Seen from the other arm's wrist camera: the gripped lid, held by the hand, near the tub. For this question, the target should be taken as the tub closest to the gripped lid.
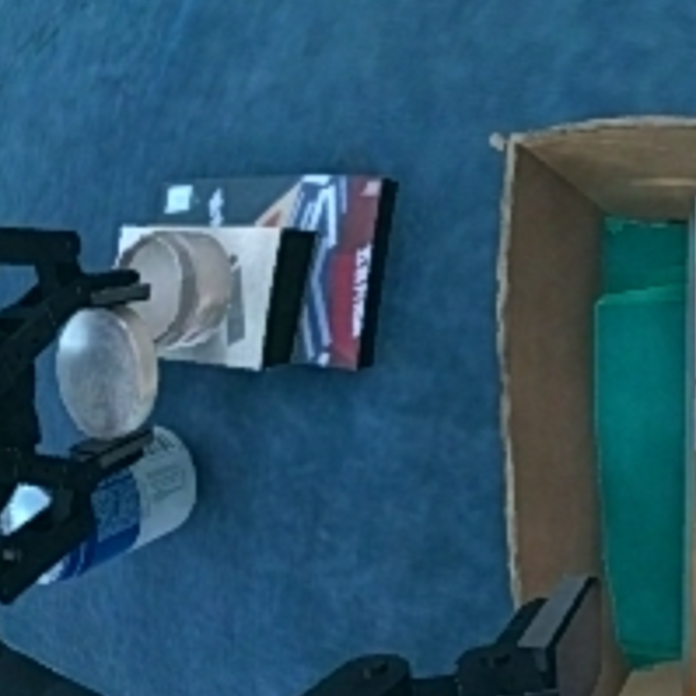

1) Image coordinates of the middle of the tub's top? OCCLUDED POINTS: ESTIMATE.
(143, 291)
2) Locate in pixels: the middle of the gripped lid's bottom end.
(115, 367)
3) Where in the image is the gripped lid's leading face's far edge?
(76, 371)
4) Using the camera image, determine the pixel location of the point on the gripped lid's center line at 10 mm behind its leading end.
(99, 372)
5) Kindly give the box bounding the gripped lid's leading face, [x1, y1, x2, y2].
[75, 301, 159, 432]
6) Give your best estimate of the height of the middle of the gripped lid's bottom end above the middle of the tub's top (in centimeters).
2.28 cm
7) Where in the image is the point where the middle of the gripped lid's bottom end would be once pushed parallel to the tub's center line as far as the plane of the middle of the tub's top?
(148, 361)
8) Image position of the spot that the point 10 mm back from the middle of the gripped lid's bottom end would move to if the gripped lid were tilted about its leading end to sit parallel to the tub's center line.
(99, 370)
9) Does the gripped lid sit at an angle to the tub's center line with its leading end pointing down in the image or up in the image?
Up
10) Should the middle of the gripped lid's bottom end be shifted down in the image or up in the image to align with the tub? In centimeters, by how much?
Up, 3.23 cm
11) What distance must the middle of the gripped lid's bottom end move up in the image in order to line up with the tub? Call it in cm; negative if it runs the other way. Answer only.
+3.23
